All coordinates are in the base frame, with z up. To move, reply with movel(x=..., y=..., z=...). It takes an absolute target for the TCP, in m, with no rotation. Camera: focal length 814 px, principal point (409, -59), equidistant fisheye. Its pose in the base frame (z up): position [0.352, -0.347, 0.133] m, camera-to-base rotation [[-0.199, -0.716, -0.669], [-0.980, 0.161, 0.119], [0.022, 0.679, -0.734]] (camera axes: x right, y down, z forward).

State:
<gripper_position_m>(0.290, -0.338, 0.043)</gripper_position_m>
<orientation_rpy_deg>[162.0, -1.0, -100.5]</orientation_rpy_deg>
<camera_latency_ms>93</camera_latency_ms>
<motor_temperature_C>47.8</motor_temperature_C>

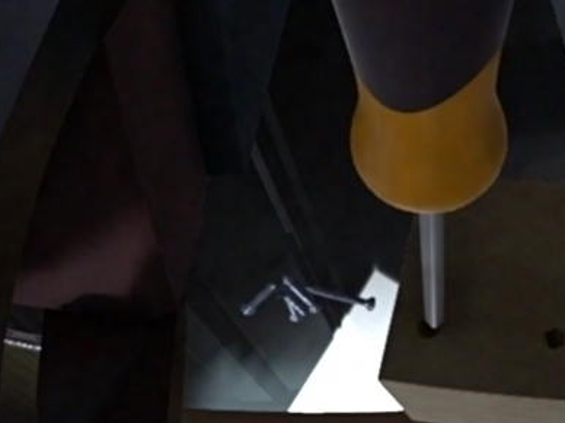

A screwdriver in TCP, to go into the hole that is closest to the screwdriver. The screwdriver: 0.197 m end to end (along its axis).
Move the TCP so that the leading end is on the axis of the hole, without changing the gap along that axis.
movel(x=0.290, y=-0.336, z=0.043)
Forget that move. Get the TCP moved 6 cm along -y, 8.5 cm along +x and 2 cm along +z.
movel(x=0.375, y=-0.398, z=0.063)
